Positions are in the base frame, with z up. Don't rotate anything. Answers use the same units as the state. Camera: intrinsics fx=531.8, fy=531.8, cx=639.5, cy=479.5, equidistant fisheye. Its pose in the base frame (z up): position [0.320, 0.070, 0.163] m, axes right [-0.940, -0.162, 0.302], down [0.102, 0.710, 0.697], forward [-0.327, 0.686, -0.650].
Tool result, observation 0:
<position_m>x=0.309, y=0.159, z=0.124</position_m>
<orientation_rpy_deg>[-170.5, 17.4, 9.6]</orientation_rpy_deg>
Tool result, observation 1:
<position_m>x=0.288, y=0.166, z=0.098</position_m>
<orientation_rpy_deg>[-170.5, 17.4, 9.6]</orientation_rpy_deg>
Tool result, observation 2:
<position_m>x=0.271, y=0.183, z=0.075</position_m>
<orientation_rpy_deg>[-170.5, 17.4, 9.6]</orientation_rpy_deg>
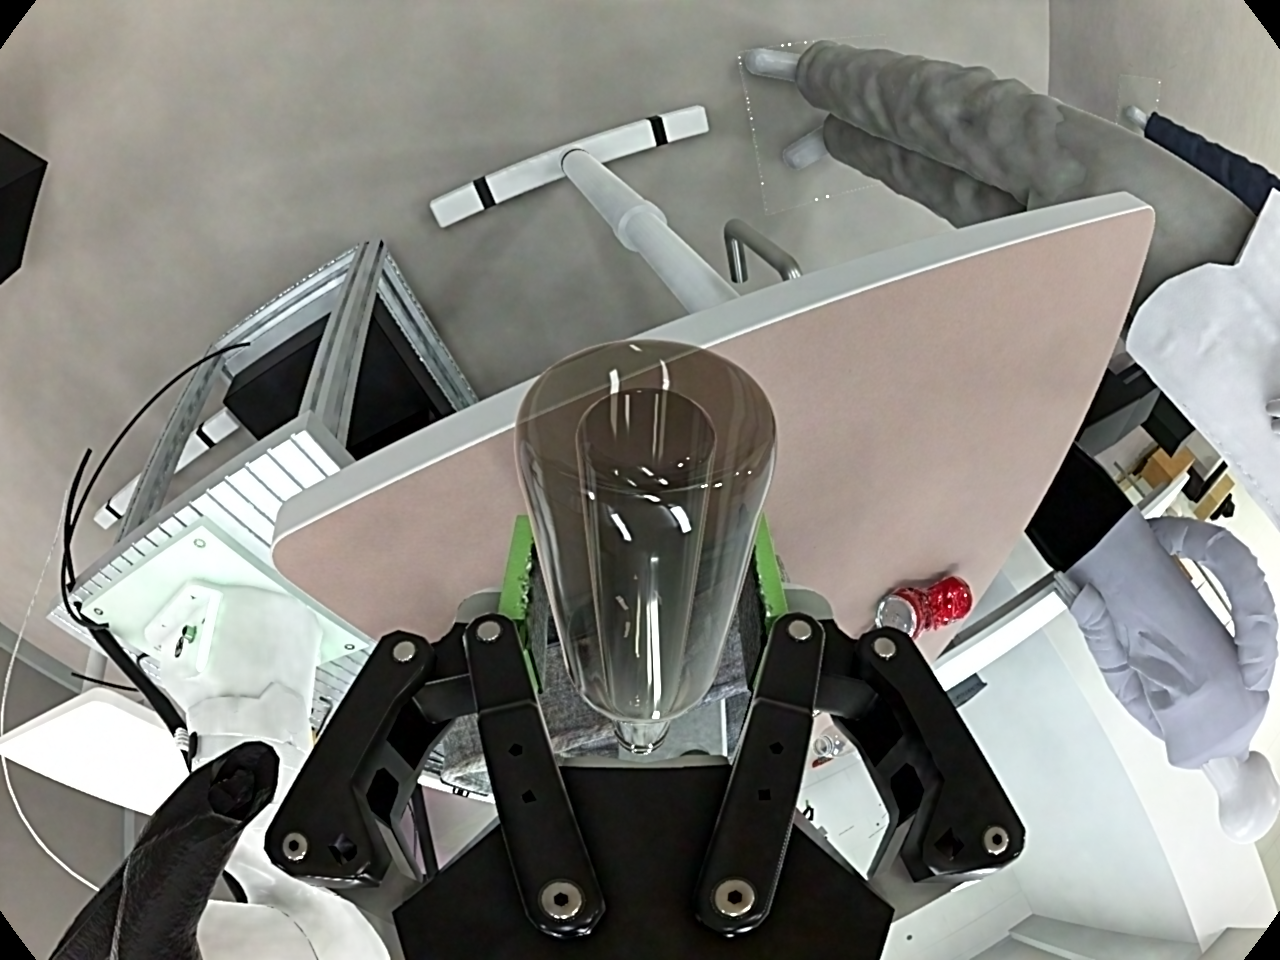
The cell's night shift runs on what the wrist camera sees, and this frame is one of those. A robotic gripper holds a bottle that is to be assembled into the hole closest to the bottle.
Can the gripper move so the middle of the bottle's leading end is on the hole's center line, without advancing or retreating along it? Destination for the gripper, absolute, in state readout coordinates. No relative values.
x=0.267, y=0.181, z=0.076
